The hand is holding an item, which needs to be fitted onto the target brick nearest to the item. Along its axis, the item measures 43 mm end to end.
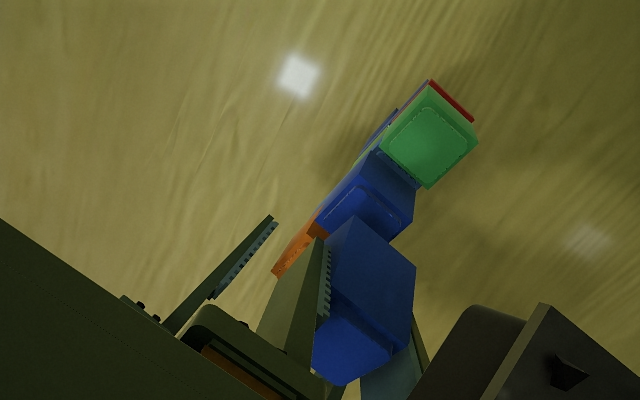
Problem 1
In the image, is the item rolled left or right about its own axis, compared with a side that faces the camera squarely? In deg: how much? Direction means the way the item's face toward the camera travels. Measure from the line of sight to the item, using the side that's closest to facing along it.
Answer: right, 30°
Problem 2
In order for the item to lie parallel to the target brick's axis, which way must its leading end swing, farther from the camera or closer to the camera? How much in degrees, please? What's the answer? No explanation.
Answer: farther, 8°
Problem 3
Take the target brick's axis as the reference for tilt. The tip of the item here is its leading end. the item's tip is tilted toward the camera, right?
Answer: yes
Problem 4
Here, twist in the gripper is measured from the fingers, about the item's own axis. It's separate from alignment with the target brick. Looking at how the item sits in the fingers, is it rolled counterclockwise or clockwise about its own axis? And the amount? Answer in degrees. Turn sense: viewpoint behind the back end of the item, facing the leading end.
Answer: clockwise, 2°
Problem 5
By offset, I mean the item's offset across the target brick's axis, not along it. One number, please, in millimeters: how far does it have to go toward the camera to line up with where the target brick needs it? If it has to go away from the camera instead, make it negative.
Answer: +3.4 mm
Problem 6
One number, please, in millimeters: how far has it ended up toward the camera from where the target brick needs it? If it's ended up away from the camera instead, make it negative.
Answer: -3.4 mm
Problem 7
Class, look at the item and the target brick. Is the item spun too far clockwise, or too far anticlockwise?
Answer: clockwise
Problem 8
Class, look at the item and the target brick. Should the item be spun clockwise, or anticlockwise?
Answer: anticlockwise
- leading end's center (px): (358, 262)
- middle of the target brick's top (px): (360, 225)
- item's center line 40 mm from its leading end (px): (336, 342)
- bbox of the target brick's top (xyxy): [318, 184, 404, 263]
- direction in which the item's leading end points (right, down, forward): [0.25, -0.51, 0.83]
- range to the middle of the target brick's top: 18.7 cm
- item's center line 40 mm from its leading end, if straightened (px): (337, 328)
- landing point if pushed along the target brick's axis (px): (367, 235)
